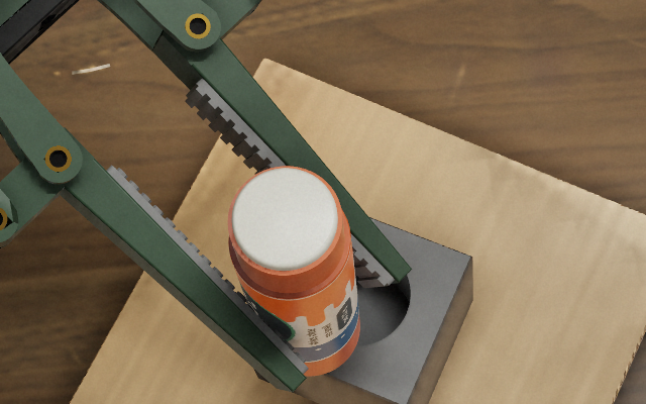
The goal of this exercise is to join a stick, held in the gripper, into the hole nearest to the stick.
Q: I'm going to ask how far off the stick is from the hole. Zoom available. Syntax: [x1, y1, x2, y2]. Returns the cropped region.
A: [140, 104, 440, 404]
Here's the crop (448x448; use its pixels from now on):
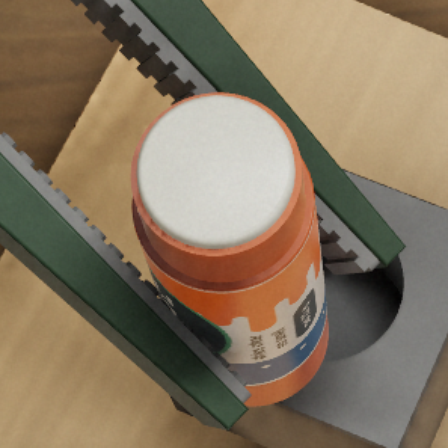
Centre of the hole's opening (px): (322, 283)
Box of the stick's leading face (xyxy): [178, 260, 328, 407]
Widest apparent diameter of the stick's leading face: 150 px
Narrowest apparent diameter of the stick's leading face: 145 px
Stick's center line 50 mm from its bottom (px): (235, 255)
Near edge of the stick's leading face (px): (271, 404)
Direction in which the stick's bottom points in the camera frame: [0.05, 0.32, 0.94]
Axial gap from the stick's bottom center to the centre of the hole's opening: 14.2 mm
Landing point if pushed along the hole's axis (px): (260, 356)
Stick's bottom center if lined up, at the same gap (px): (316, 258)
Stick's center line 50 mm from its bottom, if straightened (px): (223, 239)
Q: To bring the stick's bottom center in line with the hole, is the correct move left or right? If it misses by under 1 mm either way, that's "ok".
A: Right
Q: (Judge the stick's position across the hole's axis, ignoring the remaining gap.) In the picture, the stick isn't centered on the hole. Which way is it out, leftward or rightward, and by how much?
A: Leftward, 14.6 mm
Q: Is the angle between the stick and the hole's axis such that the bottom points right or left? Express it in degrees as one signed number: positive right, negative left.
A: -1
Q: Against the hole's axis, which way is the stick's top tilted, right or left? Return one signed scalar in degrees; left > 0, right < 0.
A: -1
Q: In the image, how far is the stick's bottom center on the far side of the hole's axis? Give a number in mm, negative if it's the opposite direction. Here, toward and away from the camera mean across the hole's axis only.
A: -10.7
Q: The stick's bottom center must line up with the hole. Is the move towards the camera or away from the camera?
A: Away
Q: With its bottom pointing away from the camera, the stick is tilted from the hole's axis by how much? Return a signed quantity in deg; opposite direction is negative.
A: 4
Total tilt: 4 degrees
